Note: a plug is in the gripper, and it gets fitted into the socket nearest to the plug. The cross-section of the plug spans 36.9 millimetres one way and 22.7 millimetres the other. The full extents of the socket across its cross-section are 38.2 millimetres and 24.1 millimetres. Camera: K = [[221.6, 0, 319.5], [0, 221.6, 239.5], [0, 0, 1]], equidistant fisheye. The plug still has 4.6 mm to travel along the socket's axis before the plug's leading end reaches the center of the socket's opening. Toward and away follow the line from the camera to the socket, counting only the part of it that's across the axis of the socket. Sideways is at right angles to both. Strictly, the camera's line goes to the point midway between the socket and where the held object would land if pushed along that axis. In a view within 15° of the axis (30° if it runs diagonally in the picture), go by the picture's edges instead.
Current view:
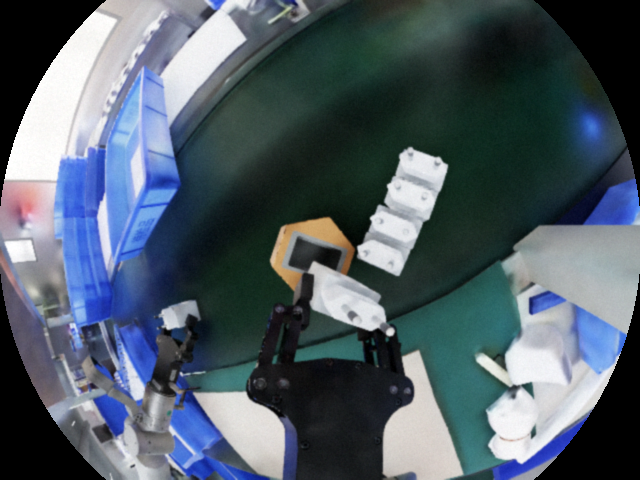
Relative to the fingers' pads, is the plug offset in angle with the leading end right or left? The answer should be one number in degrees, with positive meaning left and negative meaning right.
0

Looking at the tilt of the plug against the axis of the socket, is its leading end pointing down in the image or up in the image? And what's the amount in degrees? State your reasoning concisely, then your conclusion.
Leading end at (327,283)
50 mm back along its center line: (349,303)
If it were straight, that would be at (353,300)
The difference has a component of 4.6 px down in the image
At about 1.76 px/mm, that's 4.6 / 1.76 = 2.6 mm
Its rear end leans asin(2.6 / 50) = 3° that way, so its leading end points up in the image
=> up, 3°

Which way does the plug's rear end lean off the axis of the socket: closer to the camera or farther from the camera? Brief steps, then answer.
Leading end at (327,283)
50 mm back along its center line: (349,303)
If it were straight, that would be at (353,300)
The difference has a component of 2.4 px closer to the camera
At about 1.55 px/mm, that's 2.4 / 1.55 = 1.5 mm
Its rear end leans asin(1.5 / 50) = 2° that way, so its leading end points farther from the camera
=> closer

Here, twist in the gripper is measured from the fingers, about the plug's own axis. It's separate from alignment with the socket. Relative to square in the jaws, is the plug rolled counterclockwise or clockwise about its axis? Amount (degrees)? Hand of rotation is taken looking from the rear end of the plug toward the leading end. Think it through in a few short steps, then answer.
Across its leading end, its midline runs from (321,296) to (334,270)
Square in the fingers, that would run from (323,297) to (332,269)
So it's rolled about 9° clockwise
=> clockwise, 9°

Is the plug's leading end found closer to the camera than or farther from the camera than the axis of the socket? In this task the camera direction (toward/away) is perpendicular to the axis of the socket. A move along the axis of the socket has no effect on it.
farther

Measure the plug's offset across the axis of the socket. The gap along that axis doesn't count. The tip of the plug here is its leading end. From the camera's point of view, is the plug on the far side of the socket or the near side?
The far side

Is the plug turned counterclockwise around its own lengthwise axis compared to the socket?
no

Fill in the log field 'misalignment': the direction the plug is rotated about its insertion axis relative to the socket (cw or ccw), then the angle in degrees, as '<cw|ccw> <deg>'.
cw 7
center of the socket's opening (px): (315,258)
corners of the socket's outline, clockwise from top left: (297,235), (342,251), (332,279), (287,265)
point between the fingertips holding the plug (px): (335,293)
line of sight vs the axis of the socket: 15°
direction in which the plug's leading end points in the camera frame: [-0.21, -0.04, 0.98]
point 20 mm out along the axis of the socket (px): (322,260)
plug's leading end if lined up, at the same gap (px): (317,258)
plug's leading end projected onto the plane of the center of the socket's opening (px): (326,282)
